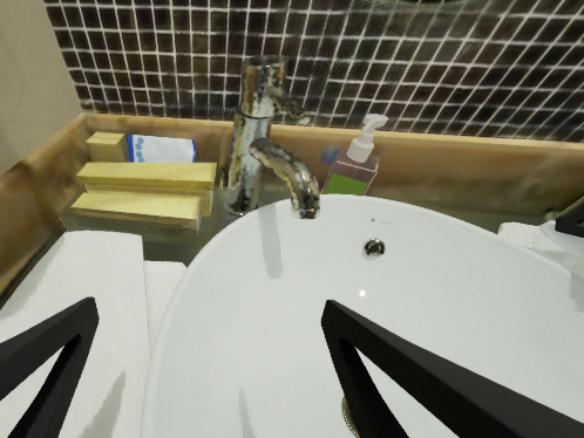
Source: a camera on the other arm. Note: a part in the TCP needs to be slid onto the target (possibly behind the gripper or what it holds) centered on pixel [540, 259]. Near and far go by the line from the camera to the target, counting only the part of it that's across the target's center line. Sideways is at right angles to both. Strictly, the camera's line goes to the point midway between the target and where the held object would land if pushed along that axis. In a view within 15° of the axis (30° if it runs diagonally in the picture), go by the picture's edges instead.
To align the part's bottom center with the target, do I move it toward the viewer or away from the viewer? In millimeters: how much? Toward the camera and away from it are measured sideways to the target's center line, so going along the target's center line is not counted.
Hard to tell from this view: probably between 2.0 mm toward and 8.0 mm away. A closer look or another angle would help.

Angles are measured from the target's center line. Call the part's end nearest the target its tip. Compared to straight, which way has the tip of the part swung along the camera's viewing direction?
Toward the camera

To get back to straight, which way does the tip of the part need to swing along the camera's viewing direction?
Away from the camera

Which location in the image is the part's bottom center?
[560, 241]

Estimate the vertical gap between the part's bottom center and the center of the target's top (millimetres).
31.1

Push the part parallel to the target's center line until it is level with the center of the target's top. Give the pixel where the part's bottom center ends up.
[532, 258]
